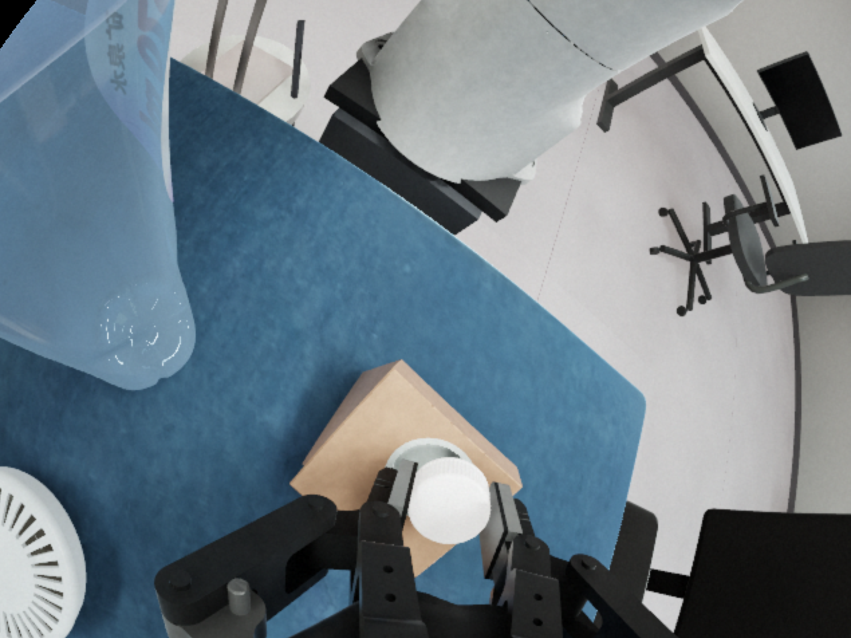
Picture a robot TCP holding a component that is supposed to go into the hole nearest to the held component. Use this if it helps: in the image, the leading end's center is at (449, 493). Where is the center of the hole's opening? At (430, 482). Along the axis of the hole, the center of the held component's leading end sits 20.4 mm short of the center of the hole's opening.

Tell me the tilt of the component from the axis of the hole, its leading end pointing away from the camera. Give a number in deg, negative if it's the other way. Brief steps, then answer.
If it were straight, the component would be seen about 28° from end-on
It's seen about 27° from end-on
Its back end leans 28 - 27 = 1° closer to the camera, so its leading end points farther from the camera
Answer: 1
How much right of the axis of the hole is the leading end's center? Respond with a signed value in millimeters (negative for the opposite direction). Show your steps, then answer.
Leading end at (449, 493), hole at (430, 482)
Gap along the axis ≈ 20.4 mm
Pushed straight in, it lands at (451, 472)
Its miss has a component of 19.6 px right
Scale that way ≈ 2.22 px/mm
Offset = 19.6 / 2.22 = 8.8 mm
Answer: 8.8
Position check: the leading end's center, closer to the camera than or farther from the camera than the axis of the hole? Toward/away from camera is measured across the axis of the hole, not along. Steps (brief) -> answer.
Leading end at (449, 493), hole at (430, 482)
Gap along the axis ≈ 20.4 mm
Pushed straight in, it lands at (451, 472)
Its miss has a component of 12.4 px closer to the camera
Scale that way ≈ 1.98 px/mm
Offset = 12.4 / 1.98 = 6.3 mm
Answer: Closer
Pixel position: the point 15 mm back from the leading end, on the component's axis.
(449, 511)
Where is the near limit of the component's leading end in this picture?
(454, 457)
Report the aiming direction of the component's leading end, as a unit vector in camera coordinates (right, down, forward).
[-0.08, -0.19, 0.98]
